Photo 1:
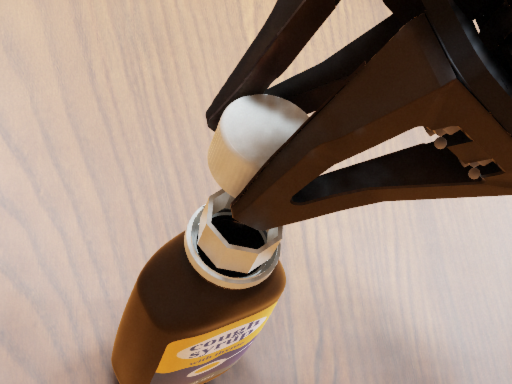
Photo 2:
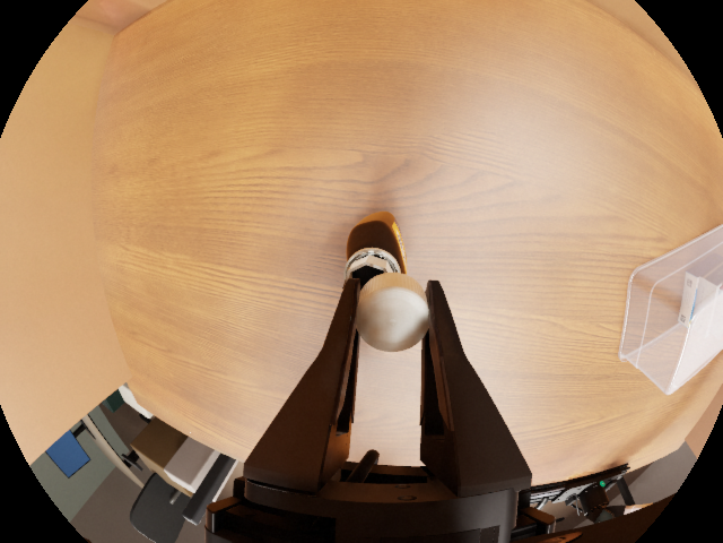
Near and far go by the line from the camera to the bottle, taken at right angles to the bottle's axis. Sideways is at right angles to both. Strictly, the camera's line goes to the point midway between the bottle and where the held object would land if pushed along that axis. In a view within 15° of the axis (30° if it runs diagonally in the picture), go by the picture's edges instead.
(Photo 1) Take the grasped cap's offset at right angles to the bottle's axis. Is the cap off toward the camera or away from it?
away
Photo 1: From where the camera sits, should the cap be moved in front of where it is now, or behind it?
in front
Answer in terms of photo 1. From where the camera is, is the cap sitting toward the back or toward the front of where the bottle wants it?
back
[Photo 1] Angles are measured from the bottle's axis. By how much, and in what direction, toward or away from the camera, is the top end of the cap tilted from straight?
3.0° away from the camera
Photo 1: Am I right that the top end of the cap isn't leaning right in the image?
Yes
